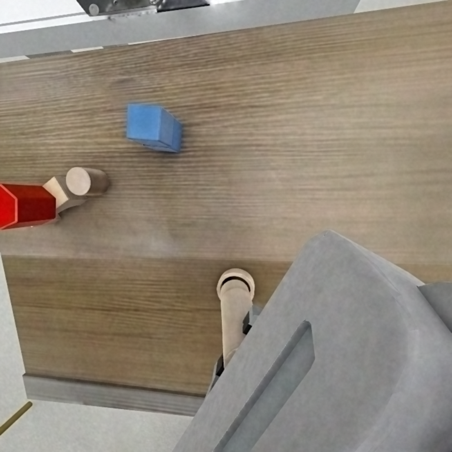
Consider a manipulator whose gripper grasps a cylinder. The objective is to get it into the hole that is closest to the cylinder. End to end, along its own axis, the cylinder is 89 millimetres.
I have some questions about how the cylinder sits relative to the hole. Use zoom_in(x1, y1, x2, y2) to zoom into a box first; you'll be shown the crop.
zoom_in(180, 250, 310, 380)
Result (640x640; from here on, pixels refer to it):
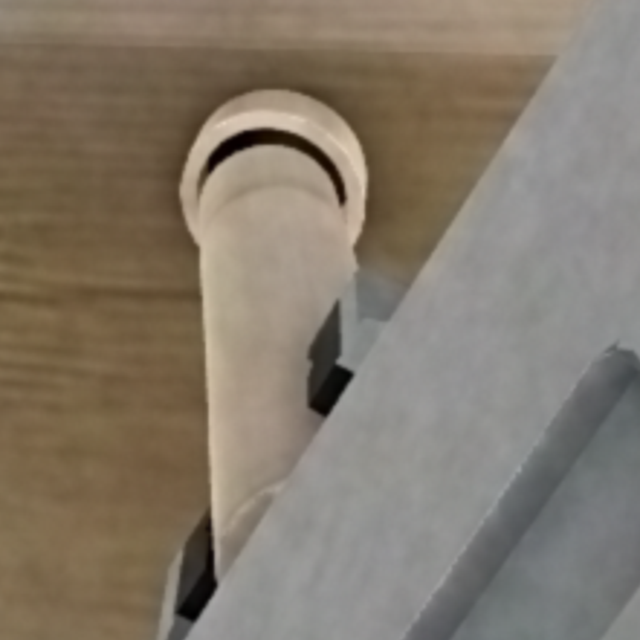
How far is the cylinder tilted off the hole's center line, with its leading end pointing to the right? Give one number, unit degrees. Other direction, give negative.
-12
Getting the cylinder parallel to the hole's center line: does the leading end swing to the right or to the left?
Right
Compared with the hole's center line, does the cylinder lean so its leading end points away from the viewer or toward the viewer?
Toward
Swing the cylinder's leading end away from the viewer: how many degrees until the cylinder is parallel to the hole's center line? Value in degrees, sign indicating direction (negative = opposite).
2
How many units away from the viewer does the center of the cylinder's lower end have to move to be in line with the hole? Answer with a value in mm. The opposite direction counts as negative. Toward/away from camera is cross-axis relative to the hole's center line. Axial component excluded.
1.9
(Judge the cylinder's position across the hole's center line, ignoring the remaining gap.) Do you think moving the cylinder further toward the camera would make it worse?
Yes
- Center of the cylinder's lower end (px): (268, 207)
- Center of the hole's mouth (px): (271, 200)
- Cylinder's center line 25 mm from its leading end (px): (279, 277)
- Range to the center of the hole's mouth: 24.8 cm
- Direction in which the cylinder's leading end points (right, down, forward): [-0.04, -0.24, 0.97]
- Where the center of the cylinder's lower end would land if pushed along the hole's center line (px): (272, 191)
